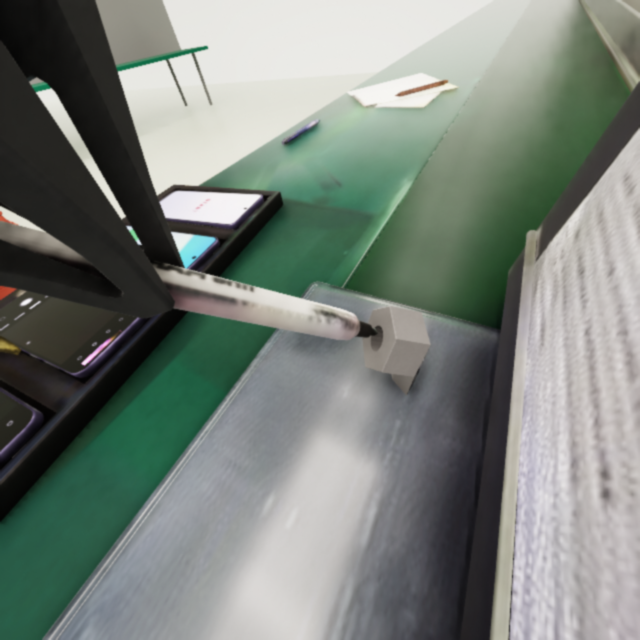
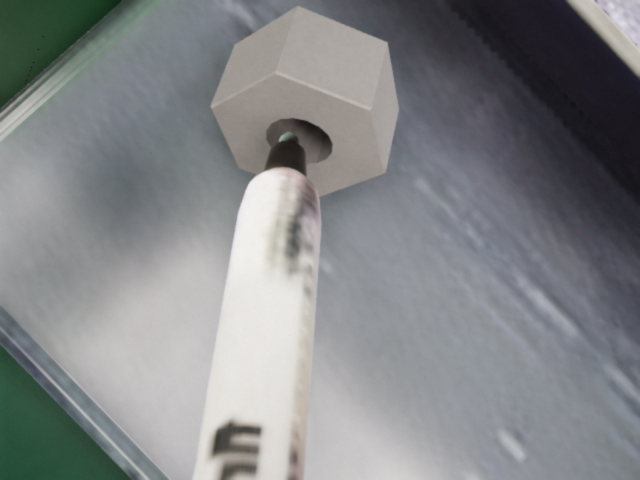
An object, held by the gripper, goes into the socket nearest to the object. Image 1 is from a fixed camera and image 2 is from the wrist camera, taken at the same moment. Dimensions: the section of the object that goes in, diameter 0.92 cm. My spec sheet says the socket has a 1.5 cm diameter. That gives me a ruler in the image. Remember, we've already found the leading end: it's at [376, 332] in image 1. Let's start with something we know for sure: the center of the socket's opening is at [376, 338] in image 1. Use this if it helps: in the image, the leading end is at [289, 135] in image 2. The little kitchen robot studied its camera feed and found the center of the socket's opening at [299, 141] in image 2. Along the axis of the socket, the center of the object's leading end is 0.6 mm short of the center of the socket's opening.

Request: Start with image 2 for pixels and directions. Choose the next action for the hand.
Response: Tilt the object's rear end 6.8 deg left and 11.7 deg away from the camera, pivoting on its leading end. Move the object 2.4 mm right and 2.1 mm away from the camera. Then push it straight in.
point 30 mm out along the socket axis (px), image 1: [327, 330]
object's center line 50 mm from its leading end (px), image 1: [297, 314]
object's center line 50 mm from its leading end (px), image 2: [267, 322]
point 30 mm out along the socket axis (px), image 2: [265, 255]
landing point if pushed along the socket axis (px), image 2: [290, 133]
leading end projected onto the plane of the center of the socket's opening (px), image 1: [377, 333]

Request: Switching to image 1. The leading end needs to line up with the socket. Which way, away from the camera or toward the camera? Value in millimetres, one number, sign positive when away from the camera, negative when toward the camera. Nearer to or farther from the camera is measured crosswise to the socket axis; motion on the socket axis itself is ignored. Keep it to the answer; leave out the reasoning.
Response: +0.1
